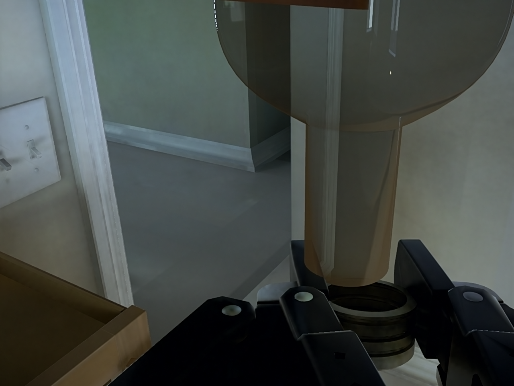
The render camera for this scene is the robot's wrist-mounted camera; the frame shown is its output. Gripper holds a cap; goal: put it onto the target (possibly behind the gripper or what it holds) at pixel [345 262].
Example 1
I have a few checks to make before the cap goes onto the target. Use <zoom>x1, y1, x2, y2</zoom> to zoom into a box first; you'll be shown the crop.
<zoom>290, 176, 500, 386</zoom>
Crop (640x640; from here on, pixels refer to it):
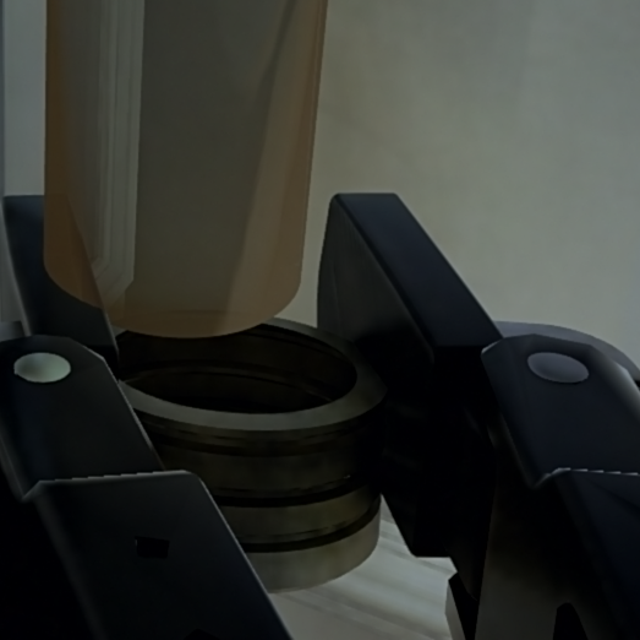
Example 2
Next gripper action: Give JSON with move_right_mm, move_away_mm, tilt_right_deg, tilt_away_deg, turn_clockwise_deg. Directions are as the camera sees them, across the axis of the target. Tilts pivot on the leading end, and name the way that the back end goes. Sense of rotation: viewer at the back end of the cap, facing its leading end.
{"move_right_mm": -6.2, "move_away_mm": 0.5, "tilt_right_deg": -1, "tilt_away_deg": 15, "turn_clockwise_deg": 0}
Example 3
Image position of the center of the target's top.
(170, 261)
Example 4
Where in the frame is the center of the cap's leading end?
(228, 362)
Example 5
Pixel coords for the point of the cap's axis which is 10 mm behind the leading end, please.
(223, 455)
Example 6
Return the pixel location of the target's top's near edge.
(163, 337)
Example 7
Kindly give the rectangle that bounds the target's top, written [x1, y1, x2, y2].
[44, 196, 301, 337]
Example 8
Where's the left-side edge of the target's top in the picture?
(43, 250)
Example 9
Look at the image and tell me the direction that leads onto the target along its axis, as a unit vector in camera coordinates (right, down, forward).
[-0.03, -0.90, -0.43]
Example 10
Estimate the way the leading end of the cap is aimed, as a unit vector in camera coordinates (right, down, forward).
[0.00, -0.98, -0.19]
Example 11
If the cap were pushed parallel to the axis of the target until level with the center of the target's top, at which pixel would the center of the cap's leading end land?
(234, 270)
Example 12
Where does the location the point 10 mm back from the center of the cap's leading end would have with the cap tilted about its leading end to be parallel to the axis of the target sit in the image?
(222, 441)
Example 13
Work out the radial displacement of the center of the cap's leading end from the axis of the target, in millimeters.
6
